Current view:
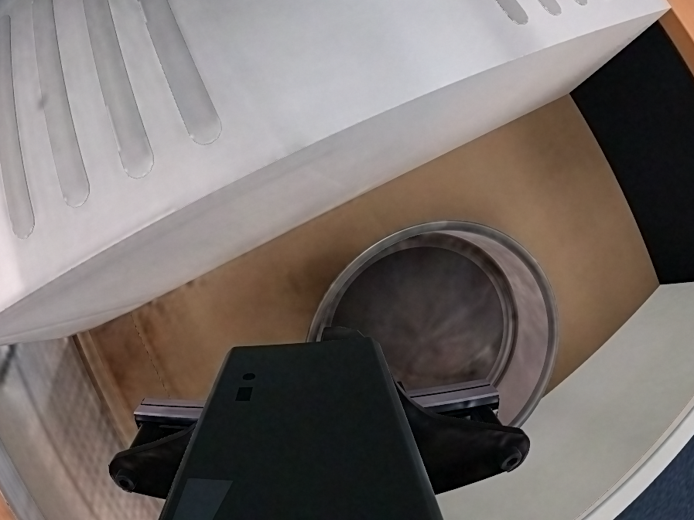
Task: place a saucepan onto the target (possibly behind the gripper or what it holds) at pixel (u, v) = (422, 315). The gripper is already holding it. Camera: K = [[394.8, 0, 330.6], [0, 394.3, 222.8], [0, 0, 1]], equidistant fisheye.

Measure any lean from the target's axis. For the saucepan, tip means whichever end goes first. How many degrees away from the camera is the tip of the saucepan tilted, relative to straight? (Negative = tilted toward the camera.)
-4°
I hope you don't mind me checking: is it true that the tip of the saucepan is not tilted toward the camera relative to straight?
No
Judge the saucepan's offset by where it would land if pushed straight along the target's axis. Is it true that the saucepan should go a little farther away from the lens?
Yes
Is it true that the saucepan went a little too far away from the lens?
No
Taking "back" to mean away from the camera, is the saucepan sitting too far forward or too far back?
too far forward
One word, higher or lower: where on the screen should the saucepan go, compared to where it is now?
higher
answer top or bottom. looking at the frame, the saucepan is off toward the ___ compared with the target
bottom
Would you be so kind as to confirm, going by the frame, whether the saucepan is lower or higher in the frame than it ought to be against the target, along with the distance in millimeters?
Lower, 9.9 mm
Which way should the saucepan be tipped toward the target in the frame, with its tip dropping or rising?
dropping
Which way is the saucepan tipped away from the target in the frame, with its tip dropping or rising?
rising
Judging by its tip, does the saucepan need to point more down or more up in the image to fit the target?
down
